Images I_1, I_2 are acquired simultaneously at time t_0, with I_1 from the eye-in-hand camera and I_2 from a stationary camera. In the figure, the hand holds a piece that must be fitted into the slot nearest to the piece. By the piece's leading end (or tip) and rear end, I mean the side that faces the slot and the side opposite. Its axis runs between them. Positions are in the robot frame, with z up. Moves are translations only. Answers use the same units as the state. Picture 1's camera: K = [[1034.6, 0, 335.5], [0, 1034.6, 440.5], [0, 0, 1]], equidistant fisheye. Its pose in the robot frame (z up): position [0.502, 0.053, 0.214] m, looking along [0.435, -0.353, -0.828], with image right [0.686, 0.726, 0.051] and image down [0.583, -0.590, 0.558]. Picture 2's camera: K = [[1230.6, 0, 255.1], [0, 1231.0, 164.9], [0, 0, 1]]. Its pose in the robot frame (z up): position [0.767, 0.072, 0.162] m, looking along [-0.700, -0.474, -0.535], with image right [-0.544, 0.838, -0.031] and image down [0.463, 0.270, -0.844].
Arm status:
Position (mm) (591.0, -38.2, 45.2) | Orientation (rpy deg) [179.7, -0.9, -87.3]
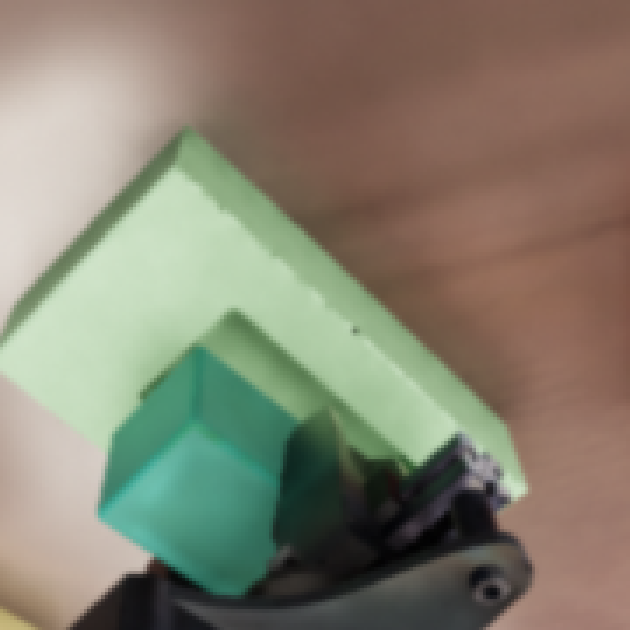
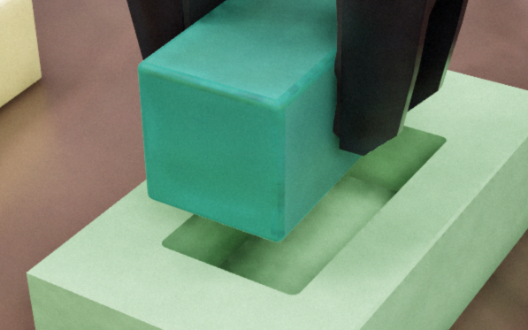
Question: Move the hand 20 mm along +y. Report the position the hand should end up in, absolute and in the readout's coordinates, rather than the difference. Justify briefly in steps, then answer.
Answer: Now at (591.0, -38.2, 45.2)
Move by (0.0, 20.0, 0.0)
x: 591.0 + 0.0 = 591.0
y: -38.2 + 20.0 = -18.2
z: 45.2 + 0.0 = 45.2
Answer: (591.0, -18.2, 45.2)

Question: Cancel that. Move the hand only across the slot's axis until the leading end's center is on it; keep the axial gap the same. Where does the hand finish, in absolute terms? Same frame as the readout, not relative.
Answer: (592.8, -32.6, 45.2)
